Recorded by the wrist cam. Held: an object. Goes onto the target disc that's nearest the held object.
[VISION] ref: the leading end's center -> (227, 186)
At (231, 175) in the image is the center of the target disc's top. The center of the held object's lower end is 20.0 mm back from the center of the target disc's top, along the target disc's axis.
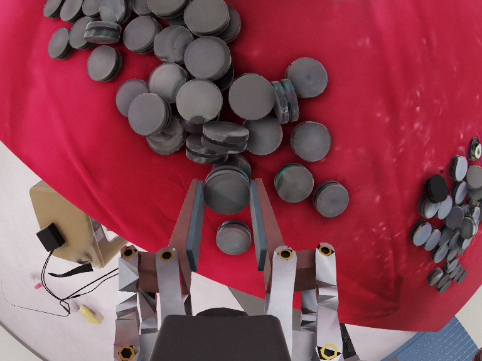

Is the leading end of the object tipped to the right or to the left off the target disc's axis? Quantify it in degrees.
4.2 degrees left
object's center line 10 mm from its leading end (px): (227, 192)
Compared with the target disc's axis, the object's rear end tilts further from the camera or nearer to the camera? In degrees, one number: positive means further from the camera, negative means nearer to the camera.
6.4
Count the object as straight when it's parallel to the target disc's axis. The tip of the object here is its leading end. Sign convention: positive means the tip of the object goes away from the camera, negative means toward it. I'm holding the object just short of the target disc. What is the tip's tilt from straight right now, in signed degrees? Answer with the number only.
-6.4
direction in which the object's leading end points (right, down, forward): [-0.06, -0.44, 0.90]
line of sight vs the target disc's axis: 18.0 degrees
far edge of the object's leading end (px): (224, 205)
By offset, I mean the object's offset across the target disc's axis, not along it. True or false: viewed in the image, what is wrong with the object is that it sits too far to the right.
False
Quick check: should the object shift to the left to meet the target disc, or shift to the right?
It should shift to the right.
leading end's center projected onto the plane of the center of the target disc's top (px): (228, 177)
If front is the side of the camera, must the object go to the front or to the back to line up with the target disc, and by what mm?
To the front, 1.9 mm.
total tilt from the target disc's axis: 7.6 degrees
